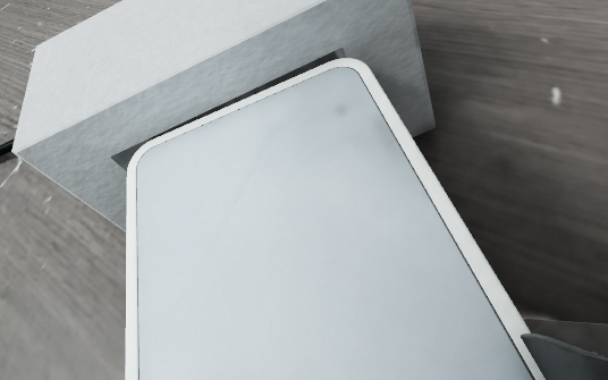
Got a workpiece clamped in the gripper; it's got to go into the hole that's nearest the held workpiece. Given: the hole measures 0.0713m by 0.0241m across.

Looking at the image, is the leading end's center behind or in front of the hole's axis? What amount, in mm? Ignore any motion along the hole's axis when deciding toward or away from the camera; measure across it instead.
1.7 mm in front
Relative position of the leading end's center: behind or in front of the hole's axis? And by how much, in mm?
1.7 mm in front
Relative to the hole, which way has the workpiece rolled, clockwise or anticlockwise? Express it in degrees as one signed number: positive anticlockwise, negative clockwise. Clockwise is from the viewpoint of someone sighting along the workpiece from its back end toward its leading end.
-2
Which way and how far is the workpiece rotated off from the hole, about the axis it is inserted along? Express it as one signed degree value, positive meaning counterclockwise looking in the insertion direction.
-2°
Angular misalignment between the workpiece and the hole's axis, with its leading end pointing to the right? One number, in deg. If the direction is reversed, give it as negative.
0
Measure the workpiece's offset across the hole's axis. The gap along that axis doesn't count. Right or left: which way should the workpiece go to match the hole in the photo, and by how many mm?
Left, 3.9 mm
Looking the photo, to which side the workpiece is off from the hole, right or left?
Right
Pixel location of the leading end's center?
[252, 124]
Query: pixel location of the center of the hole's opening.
[239, 129]
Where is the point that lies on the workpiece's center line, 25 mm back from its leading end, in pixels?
[271, 195]
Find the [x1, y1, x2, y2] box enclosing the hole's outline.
[109, 46, 363, 197]
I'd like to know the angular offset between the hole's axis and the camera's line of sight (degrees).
47
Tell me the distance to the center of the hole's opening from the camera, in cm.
13.1 cm
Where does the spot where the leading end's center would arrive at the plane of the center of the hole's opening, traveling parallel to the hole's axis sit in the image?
[251, 122]
